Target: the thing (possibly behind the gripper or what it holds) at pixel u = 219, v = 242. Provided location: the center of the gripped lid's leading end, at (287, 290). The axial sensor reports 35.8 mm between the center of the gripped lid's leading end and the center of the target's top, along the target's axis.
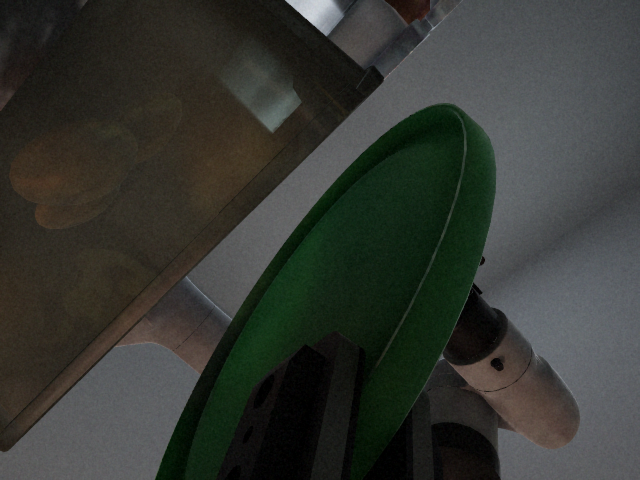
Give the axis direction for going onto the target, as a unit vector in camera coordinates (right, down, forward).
[-0.69, -0.70, -0.19]
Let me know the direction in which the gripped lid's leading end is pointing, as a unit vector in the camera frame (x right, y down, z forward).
[-0.79, -0.57, -0.21]
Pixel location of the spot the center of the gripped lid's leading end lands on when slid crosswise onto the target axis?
(274, 295)
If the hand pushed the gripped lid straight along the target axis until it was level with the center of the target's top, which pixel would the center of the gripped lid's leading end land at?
(228, 233)
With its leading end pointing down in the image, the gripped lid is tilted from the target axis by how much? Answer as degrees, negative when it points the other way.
9
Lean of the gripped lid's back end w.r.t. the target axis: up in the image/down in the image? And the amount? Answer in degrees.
up, 9 degrees
